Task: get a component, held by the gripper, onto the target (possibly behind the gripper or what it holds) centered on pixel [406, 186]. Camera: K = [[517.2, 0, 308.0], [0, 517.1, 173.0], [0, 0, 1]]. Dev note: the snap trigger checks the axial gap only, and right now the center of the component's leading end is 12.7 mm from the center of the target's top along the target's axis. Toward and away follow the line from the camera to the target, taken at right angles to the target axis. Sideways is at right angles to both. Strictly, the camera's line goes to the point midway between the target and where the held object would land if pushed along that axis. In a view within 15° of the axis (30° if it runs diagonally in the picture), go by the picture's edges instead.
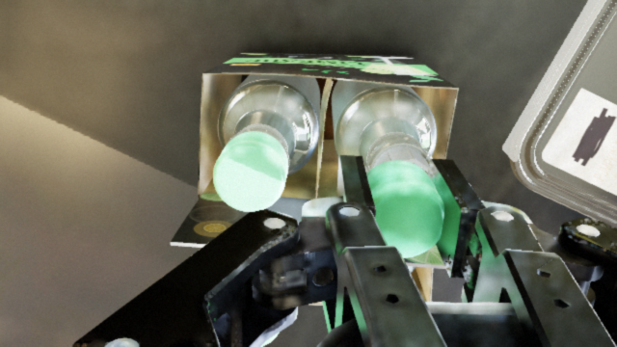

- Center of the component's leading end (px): (394, 195)
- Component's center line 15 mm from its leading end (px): (402, 218)
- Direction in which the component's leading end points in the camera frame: [-0.02, -0.42, 0.91]
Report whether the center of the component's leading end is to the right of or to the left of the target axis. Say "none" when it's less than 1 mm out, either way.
Left
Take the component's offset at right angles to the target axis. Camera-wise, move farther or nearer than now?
Farther
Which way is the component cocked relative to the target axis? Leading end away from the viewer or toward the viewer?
Toward
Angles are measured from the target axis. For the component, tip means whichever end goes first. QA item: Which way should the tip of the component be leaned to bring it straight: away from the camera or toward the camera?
The tip should be leaned 6° away from the camera.
